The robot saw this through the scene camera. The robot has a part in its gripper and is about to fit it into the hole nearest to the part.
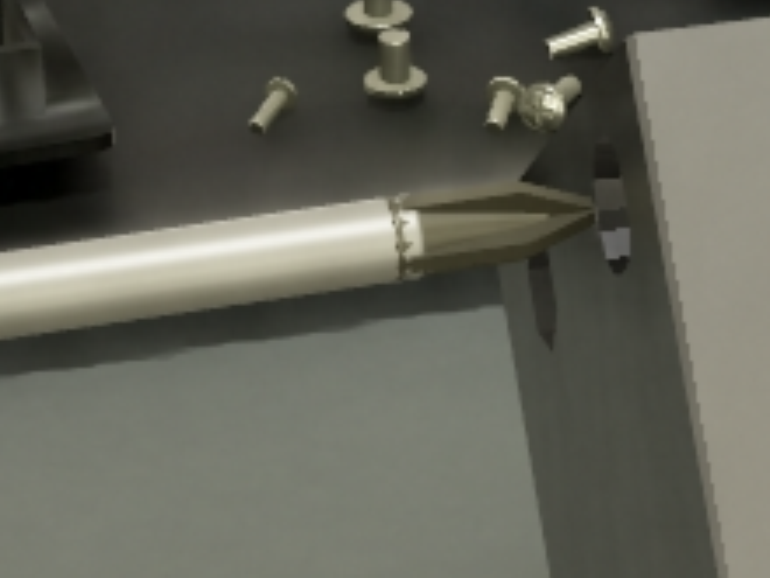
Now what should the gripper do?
It's lined up and straight, so slide it straight in.
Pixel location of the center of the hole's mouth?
[611, 206]
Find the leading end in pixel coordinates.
[592, 211]
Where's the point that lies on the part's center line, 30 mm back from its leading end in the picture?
[149, 275]
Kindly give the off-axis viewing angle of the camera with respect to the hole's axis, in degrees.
78°
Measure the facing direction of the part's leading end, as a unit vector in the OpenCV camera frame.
[0.96, -0.14, 0.24]
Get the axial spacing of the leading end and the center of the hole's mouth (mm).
1.3 mm
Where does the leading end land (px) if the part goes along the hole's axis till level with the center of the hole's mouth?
[612, 208]
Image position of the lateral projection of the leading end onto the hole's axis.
[592, 209]
